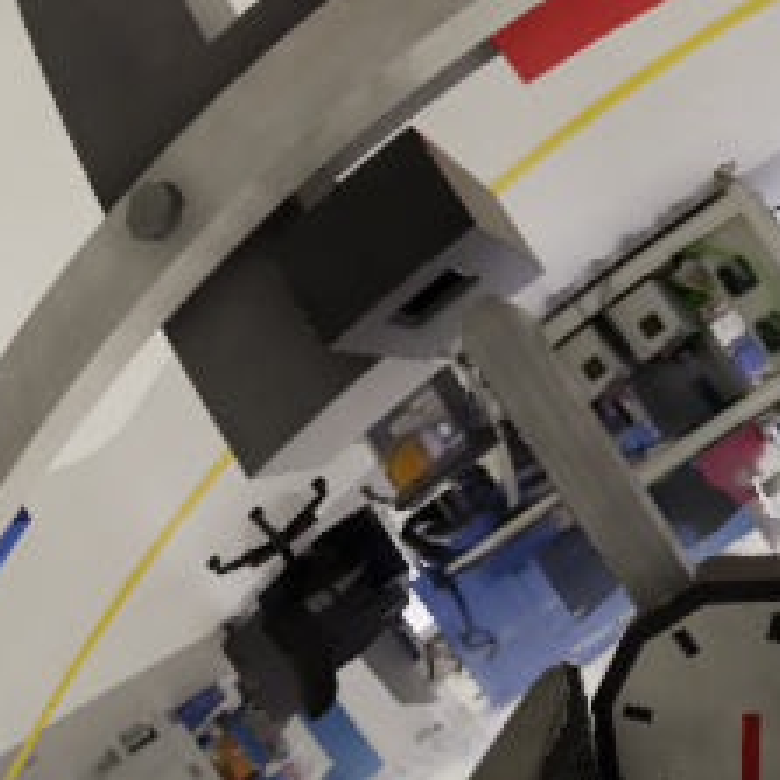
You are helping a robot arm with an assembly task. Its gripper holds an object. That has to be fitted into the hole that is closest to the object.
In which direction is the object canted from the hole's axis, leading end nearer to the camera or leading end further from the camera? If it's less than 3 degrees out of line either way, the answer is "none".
none

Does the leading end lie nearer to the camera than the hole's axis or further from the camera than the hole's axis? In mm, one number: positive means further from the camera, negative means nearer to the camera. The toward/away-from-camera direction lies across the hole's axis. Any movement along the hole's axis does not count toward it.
-9

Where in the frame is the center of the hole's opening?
(432, 299)

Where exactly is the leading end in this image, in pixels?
(480, 304)

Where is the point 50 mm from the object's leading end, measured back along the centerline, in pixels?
(669, 590)
